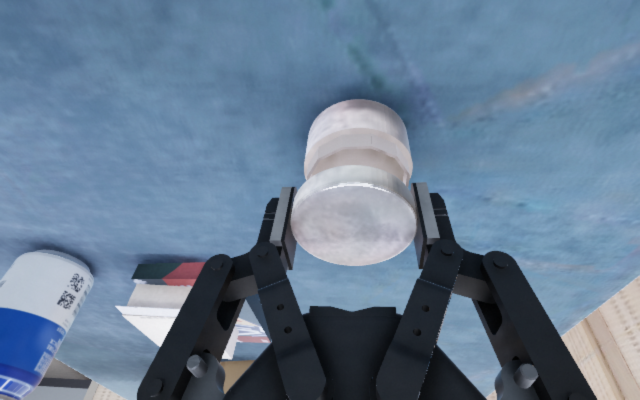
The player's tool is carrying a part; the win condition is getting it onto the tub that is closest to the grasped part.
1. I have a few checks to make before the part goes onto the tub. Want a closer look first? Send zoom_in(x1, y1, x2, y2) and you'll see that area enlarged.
zoom_in(200, 60, 410, 270)
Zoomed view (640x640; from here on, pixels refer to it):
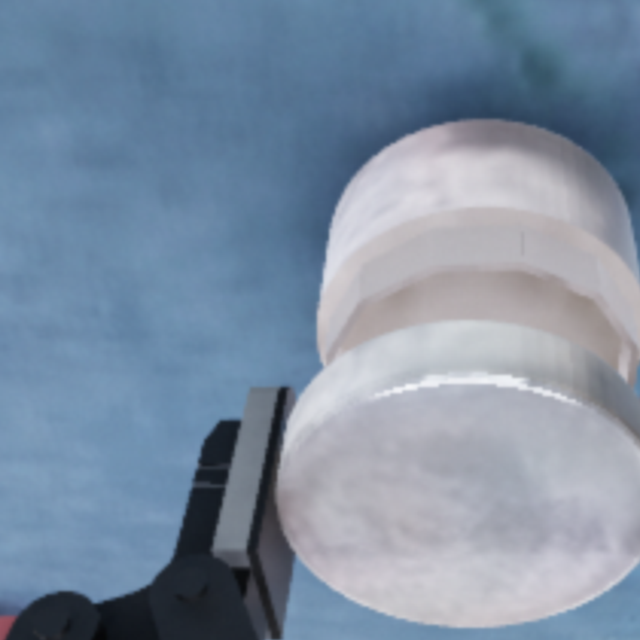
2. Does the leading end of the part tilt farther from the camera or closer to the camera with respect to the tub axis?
Farther
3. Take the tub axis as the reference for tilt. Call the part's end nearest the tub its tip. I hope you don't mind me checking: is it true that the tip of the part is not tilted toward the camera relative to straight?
Yes
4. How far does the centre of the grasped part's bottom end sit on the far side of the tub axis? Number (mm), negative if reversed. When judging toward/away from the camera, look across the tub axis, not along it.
3.1
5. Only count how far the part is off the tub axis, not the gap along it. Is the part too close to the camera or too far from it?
Too far
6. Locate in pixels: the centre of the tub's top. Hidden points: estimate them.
[480, 382]
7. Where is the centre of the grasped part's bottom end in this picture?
[466, 458]
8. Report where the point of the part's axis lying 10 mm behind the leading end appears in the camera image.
[466, 506]
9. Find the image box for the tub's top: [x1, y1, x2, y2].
[324, 261, 638, 480]
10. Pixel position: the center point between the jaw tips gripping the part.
[467, 427]
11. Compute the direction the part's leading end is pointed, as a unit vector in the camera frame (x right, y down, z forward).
[0.07, -0.70, 0.71]
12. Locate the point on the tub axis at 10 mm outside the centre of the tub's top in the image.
[481, 427]
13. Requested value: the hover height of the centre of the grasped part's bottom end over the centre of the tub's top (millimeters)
13.9
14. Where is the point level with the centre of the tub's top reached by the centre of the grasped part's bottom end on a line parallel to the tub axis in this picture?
[466, 395]
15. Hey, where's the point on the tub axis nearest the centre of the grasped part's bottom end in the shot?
[481, 445]
